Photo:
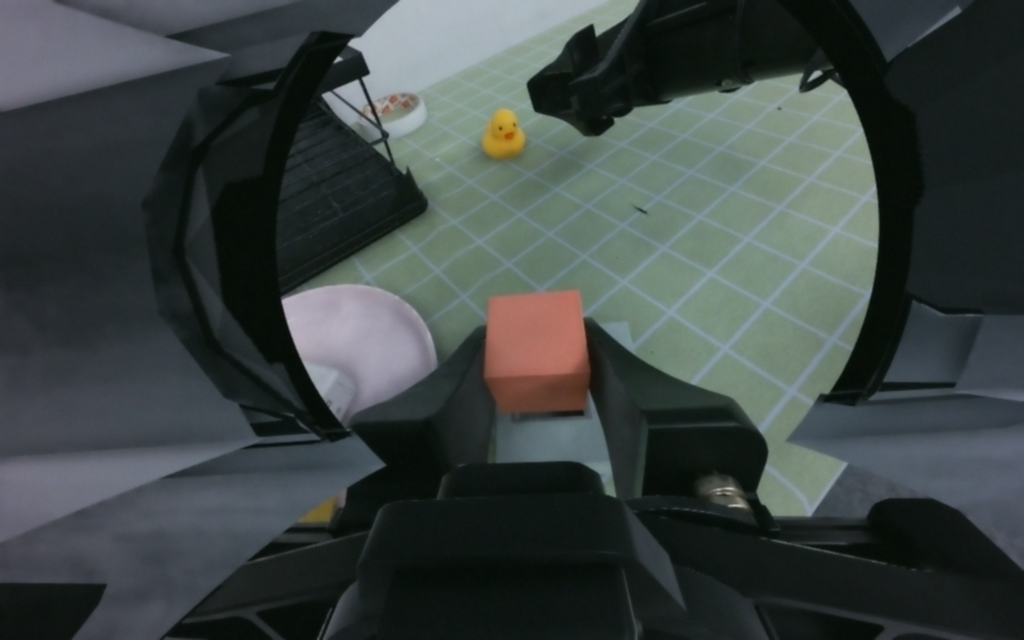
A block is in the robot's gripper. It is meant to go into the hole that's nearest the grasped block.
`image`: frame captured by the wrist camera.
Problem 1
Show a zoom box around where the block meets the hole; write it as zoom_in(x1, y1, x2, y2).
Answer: zoom_in(440, 280, 630, 470)
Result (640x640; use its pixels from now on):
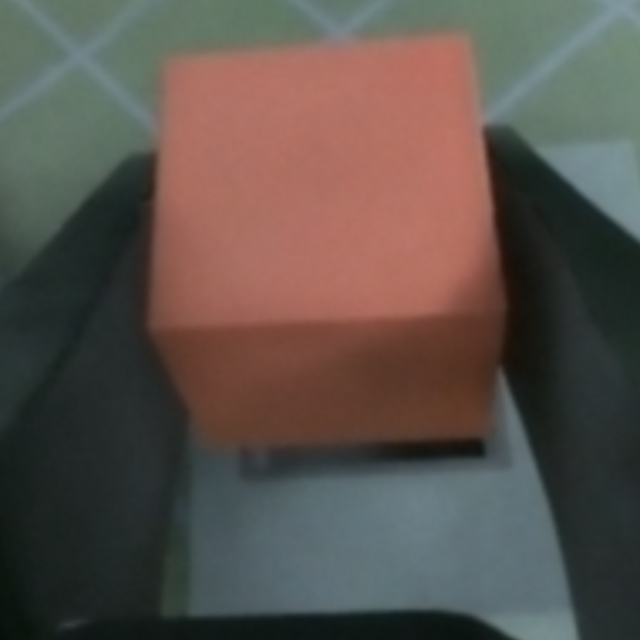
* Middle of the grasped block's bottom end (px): (339, 314)
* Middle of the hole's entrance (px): (365, 348)
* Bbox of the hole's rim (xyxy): [249, 238, 498, 468]
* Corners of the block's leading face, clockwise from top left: (210, 209), (461, 193), (492, 439), (202, 450)
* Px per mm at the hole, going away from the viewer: 6.1
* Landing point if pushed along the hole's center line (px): (350, 388)

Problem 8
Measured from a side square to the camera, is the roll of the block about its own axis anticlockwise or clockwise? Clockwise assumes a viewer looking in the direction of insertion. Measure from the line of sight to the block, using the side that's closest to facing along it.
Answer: Clockwise

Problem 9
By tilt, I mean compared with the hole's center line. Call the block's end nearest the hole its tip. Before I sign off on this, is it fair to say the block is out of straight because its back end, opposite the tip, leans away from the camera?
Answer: Yes

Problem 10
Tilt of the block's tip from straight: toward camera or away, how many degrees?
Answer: Toward, 2°

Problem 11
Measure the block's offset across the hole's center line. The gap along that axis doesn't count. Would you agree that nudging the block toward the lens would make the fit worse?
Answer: Yes

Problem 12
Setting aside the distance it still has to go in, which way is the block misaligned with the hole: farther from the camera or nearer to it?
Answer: Nearer

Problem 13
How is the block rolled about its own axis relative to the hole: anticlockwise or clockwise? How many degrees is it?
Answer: 1° clockwise
